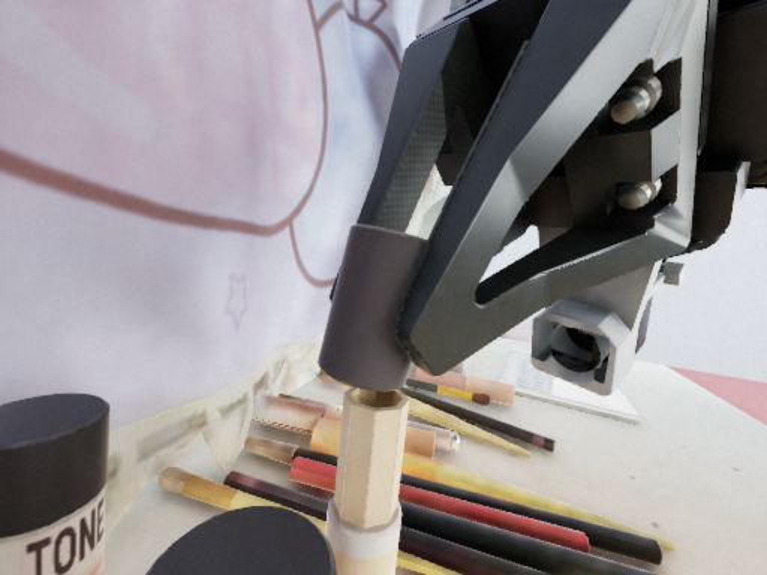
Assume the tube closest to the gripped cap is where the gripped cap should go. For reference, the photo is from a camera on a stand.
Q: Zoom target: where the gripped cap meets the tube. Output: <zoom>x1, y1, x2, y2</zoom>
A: <zoom>260, 150, 610, 500</zoom>
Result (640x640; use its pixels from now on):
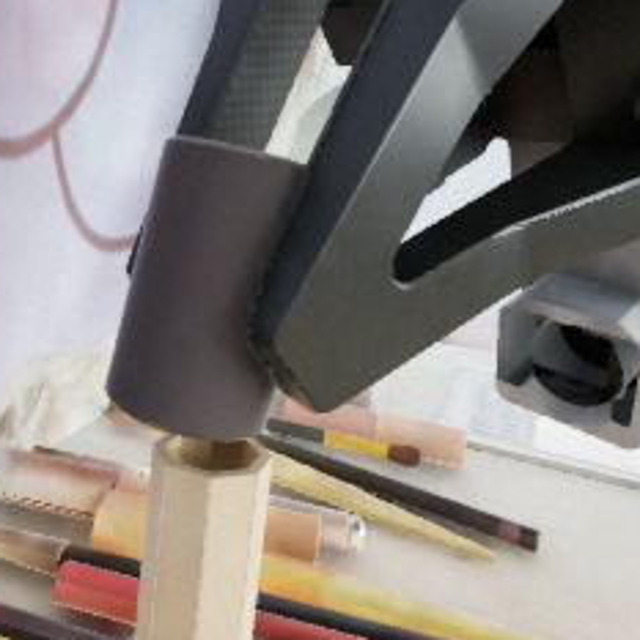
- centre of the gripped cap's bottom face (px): (184, 407)
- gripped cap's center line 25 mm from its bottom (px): (239, 192)
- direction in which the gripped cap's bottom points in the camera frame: [-0.24, 0.97, 0.07]
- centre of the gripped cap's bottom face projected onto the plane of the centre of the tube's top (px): (179, 459)
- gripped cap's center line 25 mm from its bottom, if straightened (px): (207, 186)
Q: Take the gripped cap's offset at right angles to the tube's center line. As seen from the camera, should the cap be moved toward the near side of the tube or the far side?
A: far
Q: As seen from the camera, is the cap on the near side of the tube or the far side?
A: near
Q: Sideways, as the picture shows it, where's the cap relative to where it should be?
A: Too far left
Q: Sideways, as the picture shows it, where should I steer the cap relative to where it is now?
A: Further right
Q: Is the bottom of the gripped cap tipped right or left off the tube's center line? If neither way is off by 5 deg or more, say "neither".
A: left
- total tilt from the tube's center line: 8.3 deg
